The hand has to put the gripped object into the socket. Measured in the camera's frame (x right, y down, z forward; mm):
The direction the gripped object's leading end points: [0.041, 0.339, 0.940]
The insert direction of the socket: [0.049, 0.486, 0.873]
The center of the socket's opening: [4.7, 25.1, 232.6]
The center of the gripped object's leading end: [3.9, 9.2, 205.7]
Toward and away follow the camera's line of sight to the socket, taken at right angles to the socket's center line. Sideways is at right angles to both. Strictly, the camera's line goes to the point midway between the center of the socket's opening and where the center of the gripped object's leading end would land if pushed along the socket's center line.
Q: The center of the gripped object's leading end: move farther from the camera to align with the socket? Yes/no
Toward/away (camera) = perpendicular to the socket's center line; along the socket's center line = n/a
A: No
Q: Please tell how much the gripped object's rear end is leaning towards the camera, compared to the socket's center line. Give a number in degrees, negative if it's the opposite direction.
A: +9
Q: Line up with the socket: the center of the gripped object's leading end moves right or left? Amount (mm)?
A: Left, 0.7 mm
